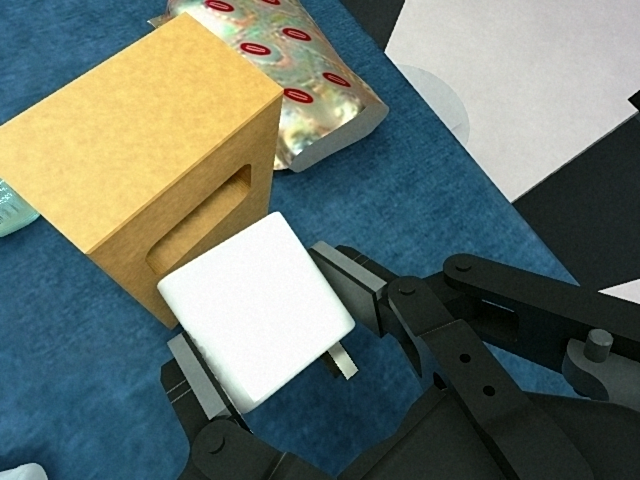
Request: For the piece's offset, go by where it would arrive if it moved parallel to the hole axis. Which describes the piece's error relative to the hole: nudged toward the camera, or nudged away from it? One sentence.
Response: It's nudged away from the camera.
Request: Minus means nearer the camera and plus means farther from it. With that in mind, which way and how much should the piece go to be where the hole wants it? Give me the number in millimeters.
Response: -1.8 mm
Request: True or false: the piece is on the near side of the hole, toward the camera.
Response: False
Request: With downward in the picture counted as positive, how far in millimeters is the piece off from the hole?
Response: +4.8 mm
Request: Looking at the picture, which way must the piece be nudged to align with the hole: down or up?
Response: Up
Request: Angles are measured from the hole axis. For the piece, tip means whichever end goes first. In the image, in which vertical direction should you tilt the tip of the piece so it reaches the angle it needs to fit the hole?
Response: Down
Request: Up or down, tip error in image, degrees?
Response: Up 15°
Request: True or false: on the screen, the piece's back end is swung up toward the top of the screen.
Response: False
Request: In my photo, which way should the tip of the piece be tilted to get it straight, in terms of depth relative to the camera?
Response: Away from the camera
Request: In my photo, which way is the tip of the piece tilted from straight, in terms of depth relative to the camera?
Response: Toward the camera
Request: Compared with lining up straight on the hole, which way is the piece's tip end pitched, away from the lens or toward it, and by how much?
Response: Toward the lens, 6°
